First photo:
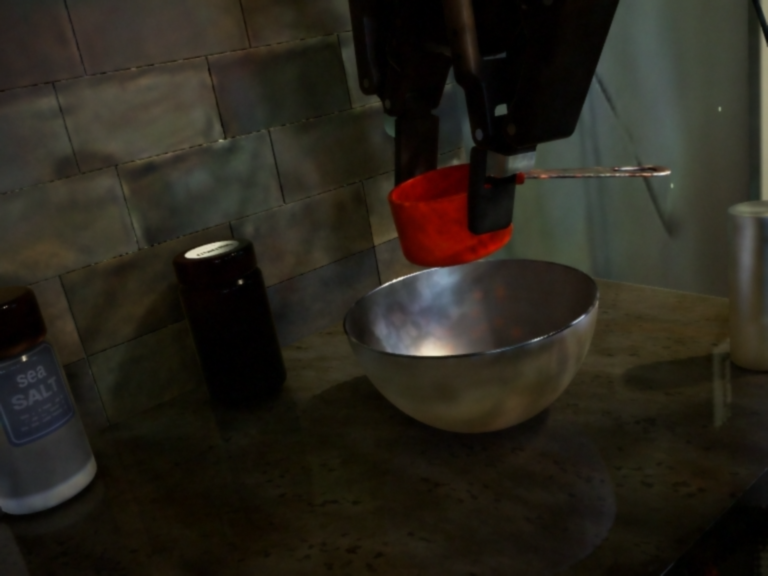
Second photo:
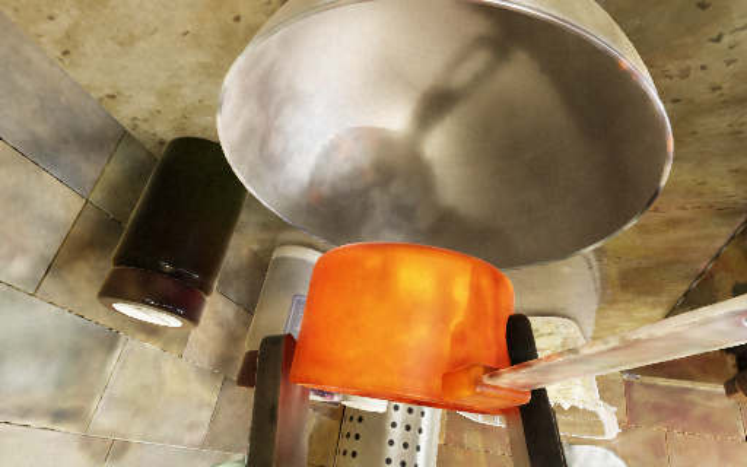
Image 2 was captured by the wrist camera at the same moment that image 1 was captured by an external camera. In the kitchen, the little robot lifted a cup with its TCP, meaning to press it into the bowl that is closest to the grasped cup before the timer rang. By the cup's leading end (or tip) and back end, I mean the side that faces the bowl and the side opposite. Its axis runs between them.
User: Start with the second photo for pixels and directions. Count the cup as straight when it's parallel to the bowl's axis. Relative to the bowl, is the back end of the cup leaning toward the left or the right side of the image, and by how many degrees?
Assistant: Toward the right side, 1.6 degrees

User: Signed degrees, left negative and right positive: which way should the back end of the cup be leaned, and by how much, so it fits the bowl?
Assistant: -1.6°

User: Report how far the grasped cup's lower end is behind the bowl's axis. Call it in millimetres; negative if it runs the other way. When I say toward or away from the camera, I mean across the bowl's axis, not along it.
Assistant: 0.3

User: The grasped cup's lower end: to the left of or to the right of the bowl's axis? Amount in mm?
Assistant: 0.0 mm

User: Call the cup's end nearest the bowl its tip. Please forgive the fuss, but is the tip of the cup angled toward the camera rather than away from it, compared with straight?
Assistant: Yes

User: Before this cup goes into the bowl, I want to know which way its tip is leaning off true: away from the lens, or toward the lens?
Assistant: Toward the lens

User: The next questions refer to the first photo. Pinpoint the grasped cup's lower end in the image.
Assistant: (458, 246)

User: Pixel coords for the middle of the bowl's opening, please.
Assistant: (467, 300)

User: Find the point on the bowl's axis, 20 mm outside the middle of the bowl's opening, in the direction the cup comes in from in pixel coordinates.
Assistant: (461, 261)

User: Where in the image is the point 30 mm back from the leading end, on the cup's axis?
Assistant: (444, 186)

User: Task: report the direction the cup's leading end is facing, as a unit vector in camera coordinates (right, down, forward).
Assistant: [0.26, 0.89, 0.38]

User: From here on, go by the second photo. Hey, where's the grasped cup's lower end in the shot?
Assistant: (412, 273)

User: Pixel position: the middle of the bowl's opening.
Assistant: (425, 187)

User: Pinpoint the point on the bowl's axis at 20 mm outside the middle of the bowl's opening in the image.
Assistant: (416, 247)

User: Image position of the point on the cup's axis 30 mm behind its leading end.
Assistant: (398, 391)

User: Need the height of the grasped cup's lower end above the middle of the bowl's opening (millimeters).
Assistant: 27.4 mm

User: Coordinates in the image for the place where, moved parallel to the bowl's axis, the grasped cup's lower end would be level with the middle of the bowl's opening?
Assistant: (425, 187)

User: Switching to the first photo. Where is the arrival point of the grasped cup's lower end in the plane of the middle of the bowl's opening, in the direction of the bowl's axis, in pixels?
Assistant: (466, 300)
